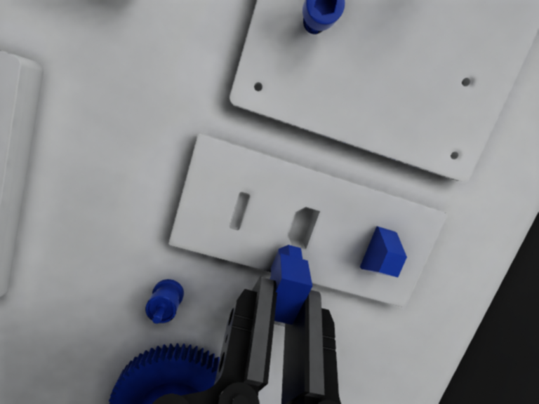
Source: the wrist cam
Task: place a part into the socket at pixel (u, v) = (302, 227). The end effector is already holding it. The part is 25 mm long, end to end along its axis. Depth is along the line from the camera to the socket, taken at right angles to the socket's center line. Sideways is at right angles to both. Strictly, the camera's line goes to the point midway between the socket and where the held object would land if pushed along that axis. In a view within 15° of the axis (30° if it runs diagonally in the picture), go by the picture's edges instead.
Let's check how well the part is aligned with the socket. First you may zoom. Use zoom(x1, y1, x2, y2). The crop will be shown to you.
zoom(190, 200, 360, 370)
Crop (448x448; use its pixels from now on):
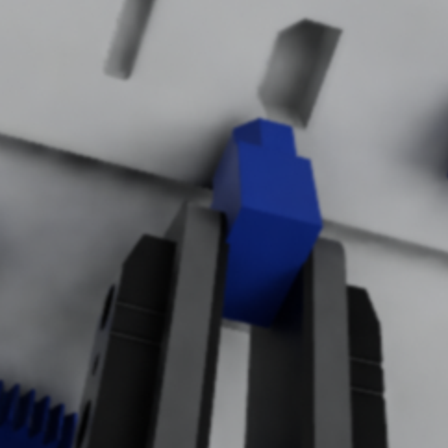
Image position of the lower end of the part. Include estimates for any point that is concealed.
(248, 160)
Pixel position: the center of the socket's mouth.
(295, 72)
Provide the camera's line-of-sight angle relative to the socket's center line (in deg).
20.9 deg
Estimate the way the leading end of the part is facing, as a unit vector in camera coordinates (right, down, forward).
[-0.01, -0.45, 0.89]
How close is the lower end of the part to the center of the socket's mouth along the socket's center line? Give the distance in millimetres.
2.6 mm
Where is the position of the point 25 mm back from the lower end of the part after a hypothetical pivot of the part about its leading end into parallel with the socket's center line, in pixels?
(269, 234)
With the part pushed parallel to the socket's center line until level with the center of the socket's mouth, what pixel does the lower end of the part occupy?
(247, 154)
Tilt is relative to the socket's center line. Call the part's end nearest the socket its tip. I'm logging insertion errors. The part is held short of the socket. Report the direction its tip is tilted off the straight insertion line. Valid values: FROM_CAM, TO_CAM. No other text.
TO_CAM
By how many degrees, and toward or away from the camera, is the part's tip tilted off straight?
11.1 degrees, toward the camera.
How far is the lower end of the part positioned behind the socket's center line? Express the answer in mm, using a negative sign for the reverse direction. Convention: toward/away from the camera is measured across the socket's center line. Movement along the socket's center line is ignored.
10.8
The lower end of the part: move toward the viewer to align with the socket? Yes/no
yes
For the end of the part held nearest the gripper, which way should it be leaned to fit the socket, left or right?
right
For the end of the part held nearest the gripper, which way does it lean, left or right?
left
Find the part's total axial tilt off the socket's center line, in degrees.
13.7 deg
